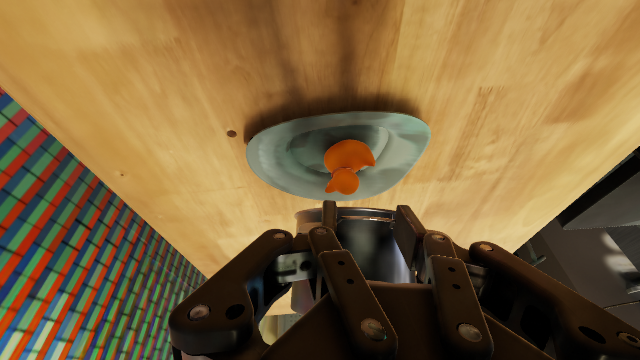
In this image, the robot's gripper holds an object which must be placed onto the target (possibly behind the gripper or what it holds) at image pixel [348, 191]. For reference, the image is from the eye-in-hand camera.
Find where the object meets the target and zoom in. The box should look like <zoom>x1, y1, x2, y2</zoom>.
<zoom>260, 150, 430, 320</zoom>
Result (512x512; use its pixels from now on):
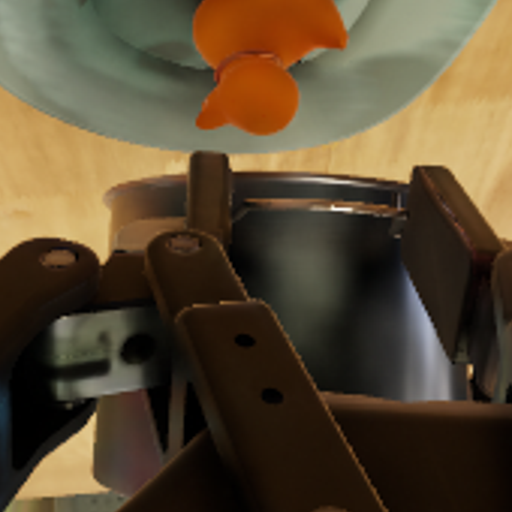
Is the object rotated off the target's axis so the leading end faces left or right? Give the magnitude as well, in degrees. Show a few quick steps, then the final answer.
Leading end at (282, 206)
20 mm back along its center line: (281, 283)
If it were straight, that would be at (294, 275)
The difference has a component of 14.5 px left
At about 3.94 px/mm, that's 14.5 / 3.94 = 3.7 mm
Its rear end leans asin(3.7 / 20) = 11° that way, so its leading end points right
Final answer: 11° right
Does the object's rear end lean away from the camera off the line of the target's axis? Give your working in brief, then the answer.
If it were straight, the object would be seen about 60° from end-on
It's seen about 81° from end-on
Its rear end leans 81 - 60 = 21° away from the camera, so its leading end points towards the camera
Final answer: yes
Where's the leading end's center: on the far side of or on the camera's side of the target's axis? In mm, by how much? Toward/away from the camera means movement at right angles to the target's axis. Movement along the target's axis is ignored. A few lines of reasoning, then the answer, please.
Leading end at (282, 206), target at (265, 125)
Gap along the axis ≈ 33.4 mm
Pushed straight on, it lands at (265, 107)
Its miss has a component of 17.7 px towards the camera
Scale that way ≈ 2.0 px/mm
Offset = 17.7 / 2.0 = 8.8 mm
Final answer: 8.8 mm to the camera's side
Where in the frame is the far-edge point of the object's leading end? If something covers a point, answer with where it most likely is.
(297, 231)
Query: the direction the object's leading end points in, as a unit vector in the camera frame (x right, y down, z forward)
[0.05, -0.95, 0.30]
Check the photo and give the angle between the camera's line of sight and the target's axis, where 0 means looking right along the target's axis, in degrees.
54
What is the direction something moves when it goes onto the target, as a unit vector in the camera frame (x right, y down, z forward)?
[-0.07, -0.77, 0.63]
